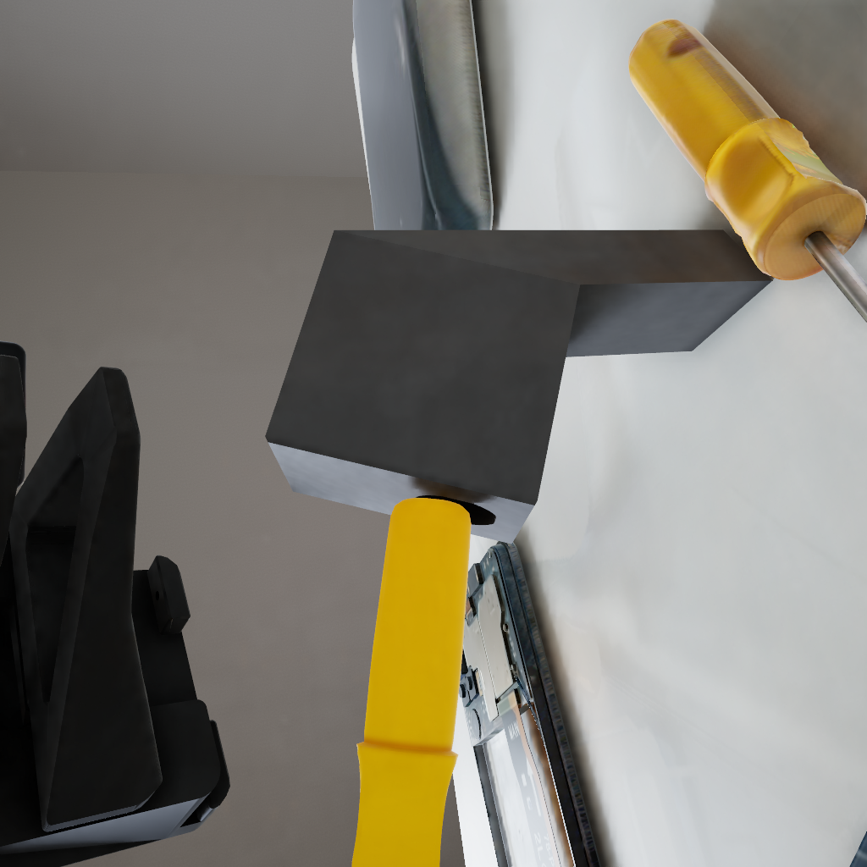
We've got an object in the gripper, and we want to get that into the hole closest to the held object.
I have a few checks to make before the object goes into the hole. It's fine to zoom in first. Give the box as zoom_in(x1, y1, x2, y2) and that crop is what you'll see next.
zoom_in(160, 350, 620, 810)
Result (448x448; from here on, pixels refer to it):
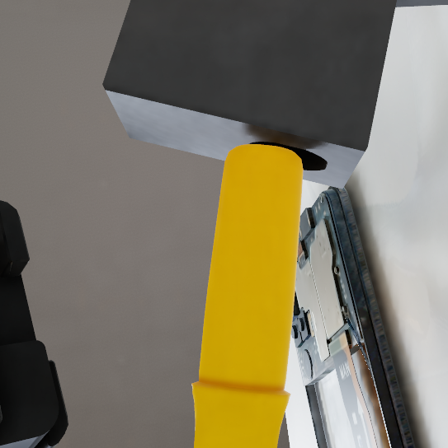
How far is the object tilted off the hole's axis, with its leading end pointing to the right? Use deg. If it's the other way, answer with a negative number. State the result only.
-7.9
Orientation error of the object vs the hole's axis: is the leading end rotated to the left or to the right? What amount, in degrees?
7.9 degrees left
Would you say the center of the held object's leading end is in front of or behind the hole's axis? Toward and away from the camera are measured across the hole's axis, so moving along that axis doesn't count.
in front
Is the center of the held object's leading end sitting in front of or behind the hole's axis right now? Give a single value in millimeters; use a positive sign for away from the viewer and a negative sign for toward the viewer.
-7.3
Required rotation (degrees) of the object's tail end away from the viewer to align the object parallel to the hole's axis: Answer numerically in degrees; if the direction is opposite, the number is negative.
-1.1
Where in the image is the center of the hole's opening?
(287, 156)
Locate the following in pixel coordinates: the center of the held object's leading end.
(265, 150)
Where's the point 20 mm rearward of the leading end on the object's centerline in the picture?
(250, 298)
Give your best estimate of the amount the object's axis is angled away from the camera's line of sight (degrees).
76.3
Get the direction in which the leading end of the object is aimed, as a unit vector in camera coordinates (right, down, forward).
[0.10, -0.94, 0.32]
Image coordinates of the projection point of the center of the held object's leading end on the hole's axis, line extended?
(284, 168)
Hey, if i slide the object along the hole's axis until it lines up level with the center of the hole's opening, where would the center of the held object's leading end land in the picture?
(268, 138)
